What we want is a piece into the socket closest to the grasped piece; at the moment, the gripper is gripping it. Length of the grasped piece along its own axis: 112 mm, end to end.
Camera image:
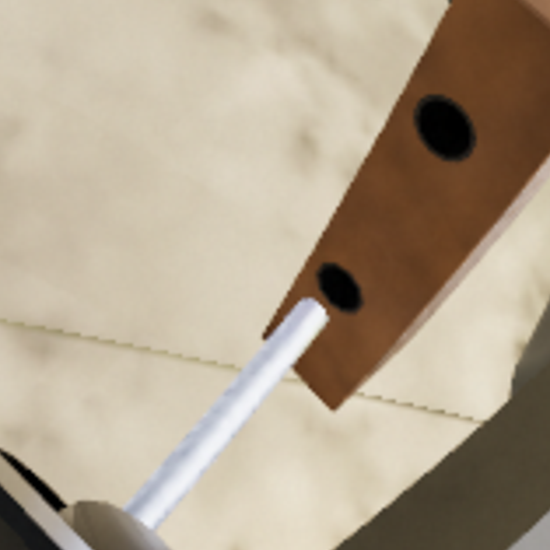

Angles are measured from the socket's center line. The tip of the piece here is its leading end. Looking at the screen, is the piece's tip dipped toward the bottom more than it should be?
No
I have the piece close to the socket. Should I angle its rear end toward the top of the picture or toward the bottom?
Top
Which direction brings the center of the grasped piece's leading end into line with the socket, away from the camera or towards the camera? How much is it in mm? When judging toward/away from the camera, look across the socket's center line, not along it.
away, 1.5 mm
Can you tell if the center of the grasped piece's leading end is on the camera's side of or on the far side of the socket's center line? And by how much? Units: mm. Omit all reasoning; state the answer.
camera's side, 1.5 mm
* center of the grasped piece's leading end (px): (313, 311)
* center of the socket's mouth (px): (339, 288)
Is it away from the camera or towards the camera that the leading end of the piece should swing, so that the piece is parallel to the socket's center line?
towards
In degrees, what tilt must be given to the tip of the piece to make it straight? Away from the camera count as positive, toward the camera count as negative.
-5°
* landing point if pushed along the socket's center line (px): (343, 285)
